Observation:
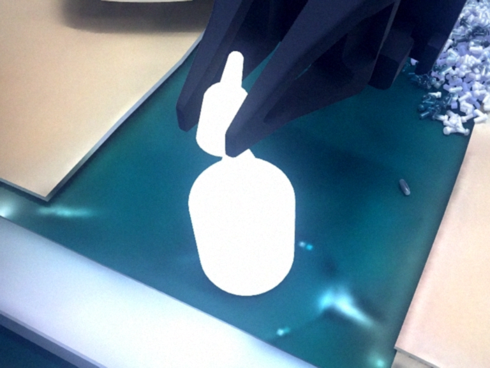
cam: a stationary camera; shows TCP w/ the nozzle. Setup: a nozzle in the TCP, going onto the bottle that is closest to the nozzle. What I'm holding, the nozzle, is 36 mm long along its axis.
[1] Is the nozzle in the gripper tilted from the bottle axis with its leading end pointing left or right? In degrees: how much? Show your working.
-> Leading end at (219, 139)
30 mm back along its center line: (234, 72)
If it were straight, that would be at (212, 76)
The difference has a component of 22.6 px right
At about 3.13 px/mm, that's 22.6 / 3.13 = 7.2 mm
Its back end leans asin(7.2 / 30) = 14° that way, so its leading end points left
Final answer: Left, 14 degrees
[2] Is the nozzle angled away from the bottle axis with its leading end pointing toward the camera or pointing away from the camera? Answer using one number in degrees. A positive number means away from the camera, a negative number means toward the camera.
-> -4
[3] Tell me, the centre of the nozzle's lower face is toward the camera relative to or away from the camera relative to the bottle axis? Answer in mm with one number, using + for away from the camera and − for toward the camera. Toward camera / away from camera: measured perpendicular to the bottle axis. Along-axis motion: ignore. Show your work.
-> Leading end at (219, 139), bottle at (238, 158)
Gap along the axis ≈ 18.3 mm
Pushed straight on, it lands at (223, 171)
Its miss has a component of 11.4 px toward the camera
Scale that way ≈ 1.99 px/mm
Offset = 11.4 / 1.99 = 5.7 mm
Final answer: -5.7
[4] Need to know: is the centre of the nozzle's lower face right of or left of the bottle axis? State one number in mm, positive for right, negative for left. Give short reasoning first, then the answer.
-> Leading end at (219, 139), bottle at (238, 158)
Gap along the axis ≈ 18.3 mm
Pushed straight on, it lands at (223, 171)
Its miss has a component of 16.2 px left
Scale that way ≈ 2.58 px/mm
Offset = 16.2 / 2.58 = 6.3 mm
Final answer: -6.3
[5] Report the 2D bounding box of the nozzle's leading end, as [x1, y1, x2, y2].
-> [196, 123, 242, 156]
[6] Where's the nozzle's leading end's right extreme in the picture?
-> (243, 141)
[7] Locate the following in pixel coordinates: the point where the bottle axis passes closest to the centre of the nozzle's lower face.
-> (235, 126)
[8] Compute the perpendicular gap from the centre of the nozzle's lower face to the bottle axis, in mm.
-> 8.5 mm
